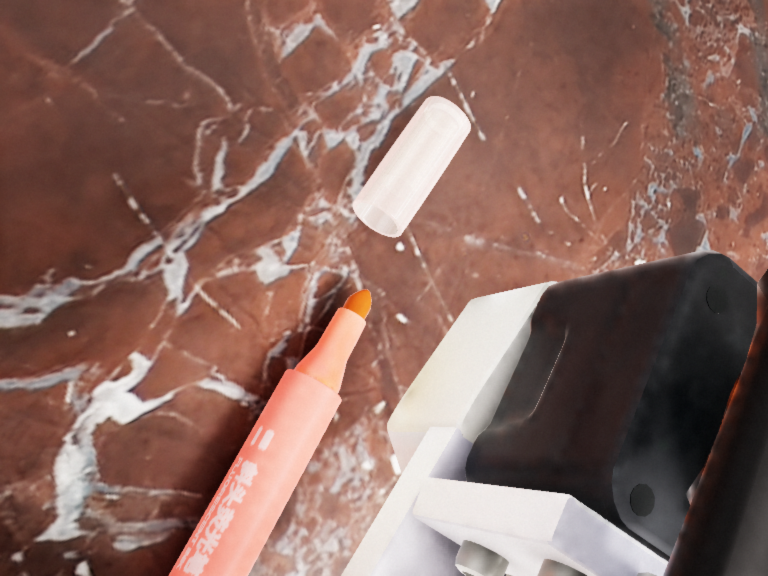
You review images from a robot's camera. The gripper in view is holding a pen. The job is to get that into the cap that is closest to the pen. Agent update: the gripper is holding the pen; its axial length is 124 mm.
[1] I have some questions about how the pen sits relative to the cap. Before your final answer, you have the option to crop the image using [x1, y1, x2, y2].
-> [200, 160, 470, 430]
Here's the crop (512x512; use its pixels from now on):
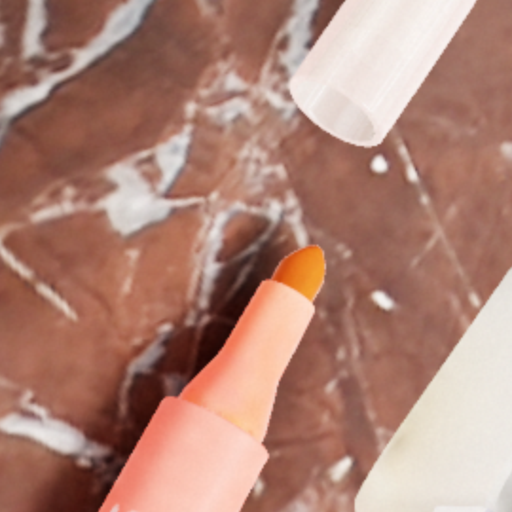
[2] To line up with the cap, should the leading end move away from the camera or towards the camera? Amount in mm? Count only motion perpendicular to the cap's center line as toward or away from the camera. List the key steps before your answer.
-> Leading end at (314, 249), cap at (335, 111)
Gap along the axis ≈ 16.8 mm
Pushed straight in, it lands at (380, 149)
Its miss has a component of 5.6 px away from the camera
Scale that way ≈ 3.08 px/mm
Offset = 5.6 / 3.08 = 1.8 mm
Answer: Towards, 1.8 mm
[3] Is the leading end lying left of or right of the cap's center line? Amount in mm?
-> Right, 7.7 mm
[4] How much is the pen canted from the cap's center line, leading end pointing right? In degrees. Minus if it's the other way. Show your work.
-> Leading end at (314, 249)
30 mm back along its center line: (201, 453)
If it were straight, that would be at (186, 443)
The difference has a component of 18.0 px right
At about 8.19 px/mm, that's 18.0 / 8.19 = 2.2 mm
Its rear end leans asin(2.2 / 30) = 4° that way, so its leading end points left
Answer: -4
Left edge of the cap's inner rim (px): (299, 87)
